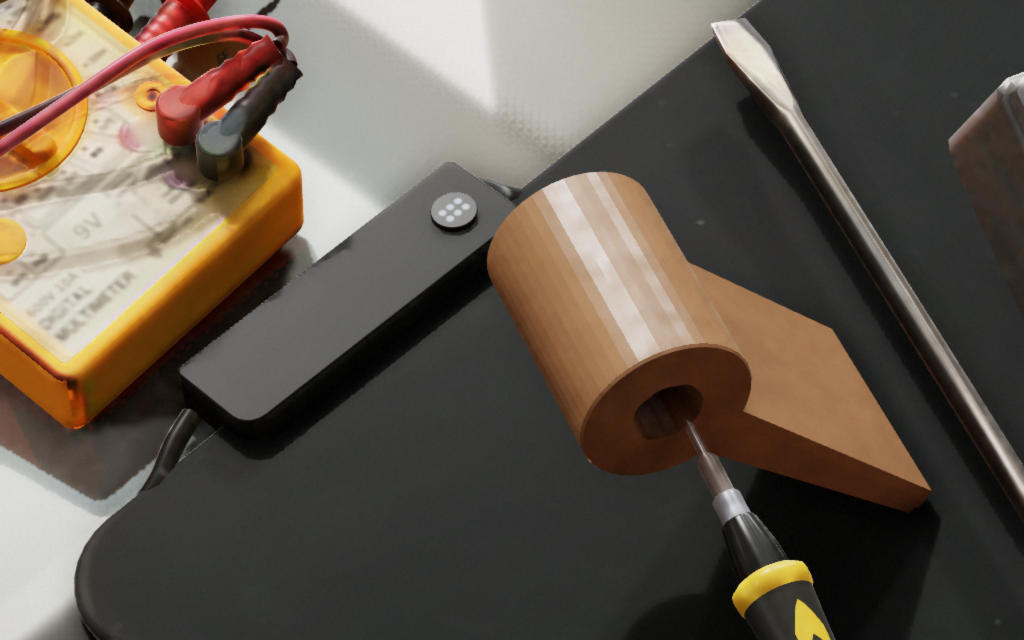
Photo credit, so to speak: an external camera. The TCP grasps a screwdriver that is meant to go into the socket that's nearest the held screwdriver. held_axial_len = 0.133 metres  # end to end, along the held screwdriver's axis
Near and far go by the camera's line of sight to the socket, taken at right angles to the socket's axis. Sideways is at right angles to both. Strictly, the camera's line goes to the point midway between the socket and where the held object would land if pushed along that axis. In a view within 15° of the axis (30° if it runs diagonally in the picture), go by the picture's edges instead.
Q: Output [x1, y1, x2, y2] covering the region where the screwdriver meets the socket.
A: [570, 350, 790, 570]
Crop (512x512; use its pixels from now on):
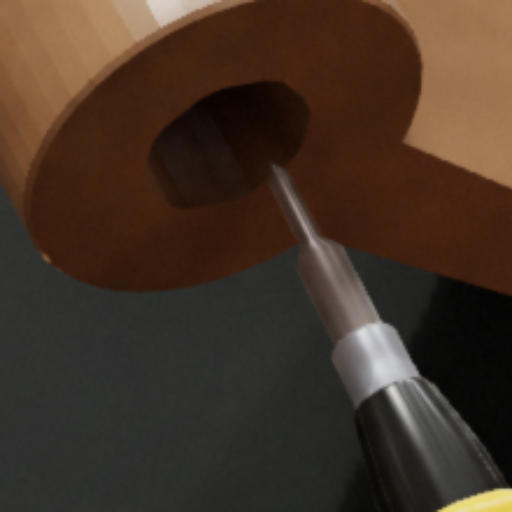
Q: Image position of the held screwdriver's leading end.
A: (269, 160)
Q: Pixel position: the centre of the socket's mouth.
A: (227, 145)
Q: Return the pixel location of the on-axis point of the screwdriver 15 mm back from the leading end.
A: (352, 323)
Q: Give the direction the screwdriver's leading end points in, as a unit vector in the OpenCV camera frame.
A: [-0.39, -0.81, 0.44]
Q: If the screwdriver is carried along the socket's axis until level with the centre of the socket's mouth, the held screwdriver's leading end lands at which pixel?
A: (264, 151)
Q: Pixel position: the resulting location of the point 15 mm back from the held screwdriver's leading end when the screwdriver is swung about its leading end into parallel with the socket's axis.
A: (350, 303)
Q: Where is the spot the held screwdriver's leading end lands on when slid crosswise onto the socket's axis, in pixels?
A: (232, 153)
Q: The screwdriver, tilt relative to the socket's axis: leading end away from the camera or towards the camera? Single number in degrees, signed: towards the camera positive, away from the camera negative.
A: 11.4
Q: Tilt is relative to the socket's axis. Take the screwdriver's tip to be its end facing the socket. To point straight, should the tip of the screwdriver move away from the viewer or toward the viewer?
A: away
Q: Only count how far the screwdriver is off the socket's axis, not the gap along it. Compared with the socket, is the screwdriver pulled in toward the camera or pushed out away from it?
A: Pushed out
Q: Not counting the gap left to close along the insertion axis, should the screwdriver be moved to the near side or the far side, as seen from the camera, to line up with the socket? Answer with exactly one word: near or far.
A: near
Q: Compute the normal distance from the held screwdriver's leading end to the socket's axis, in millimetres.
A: 3.9
